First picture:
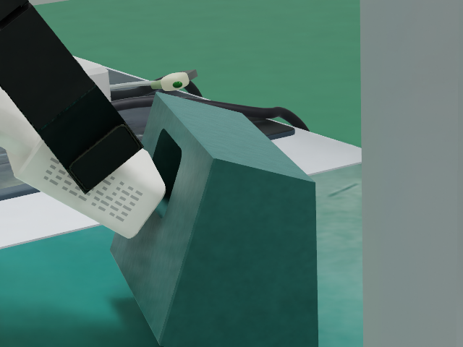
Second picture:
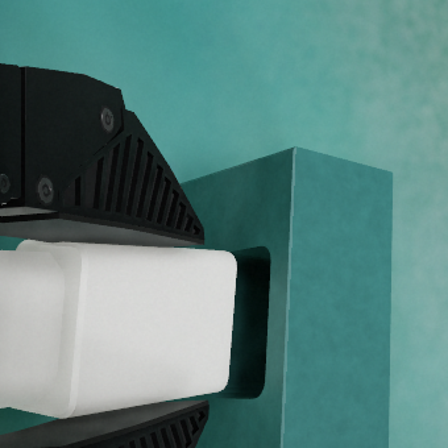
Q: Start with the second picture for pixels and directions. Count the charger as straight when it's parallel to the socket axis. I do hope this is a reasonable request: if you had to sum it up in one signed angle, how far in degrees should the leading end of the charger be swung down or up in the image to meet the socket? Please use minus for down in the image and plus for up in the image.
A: -5°
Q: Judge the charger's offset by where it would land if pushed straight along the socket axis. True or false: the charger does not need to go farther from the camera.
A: True
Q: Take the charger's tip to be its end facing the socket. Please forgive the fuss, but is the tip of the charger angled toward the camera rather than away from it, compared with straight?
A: No
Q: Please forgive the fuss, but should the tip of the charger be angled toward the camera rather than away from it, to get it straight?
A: Yes
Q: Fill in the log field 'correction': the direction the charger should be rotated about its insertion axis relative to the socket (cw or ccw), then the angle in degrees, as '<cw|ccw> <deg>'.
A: ccw 8
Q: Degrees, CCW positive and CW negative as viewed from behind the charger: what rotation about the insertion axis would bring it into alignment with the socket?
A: 8°
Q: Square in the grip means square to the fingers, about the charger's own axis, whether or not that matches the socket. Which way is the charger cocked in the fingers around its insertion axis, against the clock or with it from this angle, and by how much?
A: With the clock, 8°
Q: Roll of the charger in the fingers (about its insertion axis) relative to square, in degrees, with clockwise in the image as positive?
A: 8°
